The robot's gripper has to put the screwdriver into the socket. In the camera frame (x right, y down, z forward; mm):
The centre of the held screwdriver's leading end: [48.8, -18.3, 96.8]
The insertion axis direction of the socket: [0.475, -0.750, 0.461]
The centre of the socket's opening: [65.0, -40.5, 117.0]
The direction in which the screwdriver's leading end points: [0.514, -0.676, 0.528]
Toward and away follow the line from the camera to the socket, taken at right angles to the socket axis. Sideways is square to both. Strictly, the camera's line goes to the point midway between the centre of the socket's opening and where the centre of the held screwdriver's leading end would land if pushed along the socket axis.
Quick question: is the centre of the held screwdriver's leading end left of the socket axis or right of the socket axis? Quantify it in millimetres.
Right, 0.7 mm
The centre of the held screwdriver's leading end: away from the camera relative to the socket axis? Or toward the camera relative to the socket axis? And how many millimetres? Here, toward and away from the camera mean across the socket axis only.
Toward, 5.5 mm
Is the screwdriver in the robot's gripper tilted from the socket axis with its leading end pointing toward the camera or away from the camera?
Away
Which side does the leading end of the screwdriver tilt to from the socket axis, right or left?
Right
